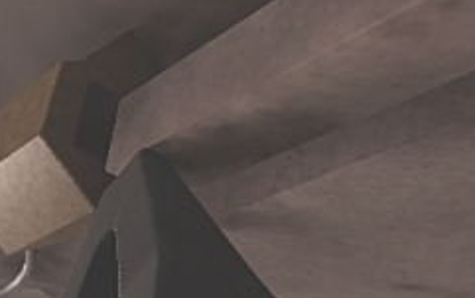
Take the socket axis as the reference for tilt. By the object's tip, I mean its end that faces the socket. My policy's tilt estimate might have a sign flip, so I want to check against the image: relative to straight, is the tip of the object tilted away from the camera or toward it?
The tip is tilted away from the camera.
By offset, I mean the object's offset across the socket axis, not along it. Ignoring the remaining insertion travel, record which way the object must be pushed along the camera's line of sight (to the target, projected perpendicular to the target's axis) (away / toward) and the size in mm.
Away, 4.0 mm
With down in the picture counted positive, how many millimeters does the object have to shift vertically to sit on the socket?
-7.3 mm
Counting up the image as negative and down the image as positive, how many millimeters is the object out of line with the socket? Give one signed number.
+7.3 mm
